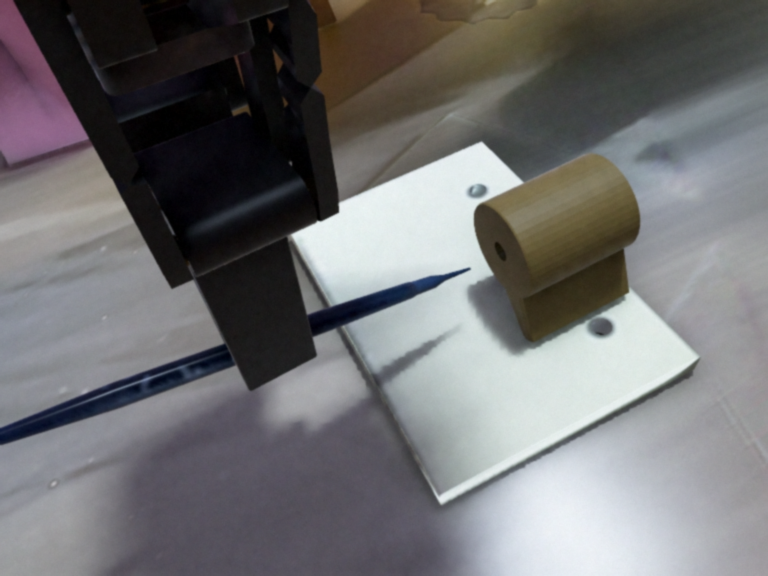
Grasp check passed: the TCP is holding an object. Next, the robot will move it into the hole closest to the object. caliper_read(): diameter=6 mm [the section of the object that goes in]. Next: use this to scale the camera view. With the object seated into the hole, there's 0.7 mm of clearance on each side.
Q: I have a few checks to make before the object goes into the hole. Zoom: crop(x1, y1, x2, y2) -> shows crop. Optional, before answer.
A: crop(400, 190, 530, 320)
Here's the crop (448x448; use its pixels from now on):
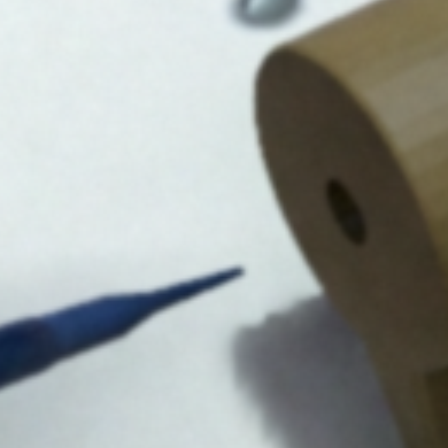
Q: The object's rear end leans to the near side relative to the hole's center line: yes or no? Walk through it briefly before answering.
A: If it were straight, the object would be seen about 73° from end-on
It's seen about 56° from end-on
Its rear end leans 73 - 56 = 17° to the near side, so its leading end points to the far side
So: yes
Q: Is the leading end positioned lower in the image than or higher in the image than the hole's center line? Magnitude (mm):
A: 0.7 mm lower
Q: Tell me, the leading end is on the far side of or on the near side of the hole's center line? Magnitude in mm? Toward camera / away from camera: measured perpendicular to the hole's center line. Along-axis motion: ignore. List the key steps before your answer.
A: Leading end at x=241, y=270, hole at x=346, y=212
Gap along the axis ≈ 10.8 mm
Pushed straight in, it lands at x=328, y=228
Its miss has a component of 23.1 px to the far side
Scale that way ≈ 3.35 px/mm
Offset = 23.1 / 3.35 = 6.9 mm
So: 6.9 mm to the far side
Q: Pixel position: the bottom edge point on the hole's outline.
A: x=362, y=245
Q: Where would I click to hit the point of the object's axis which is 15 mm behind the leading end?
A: x=127, y=311
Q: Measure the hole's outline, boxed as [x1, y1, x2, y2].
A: [326, 179, 366, 245]
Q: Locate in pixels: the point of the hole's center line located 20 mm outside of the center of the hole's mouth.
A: x=179, y=294
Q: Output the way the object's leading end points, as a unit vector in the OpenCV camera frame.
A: [0.85, -0.30, 0.43]
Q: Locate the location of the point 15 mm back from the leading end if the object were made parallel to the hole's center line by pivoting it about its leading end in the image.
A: x=118, y=330
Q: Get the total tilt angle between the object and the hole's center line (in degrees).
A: 18
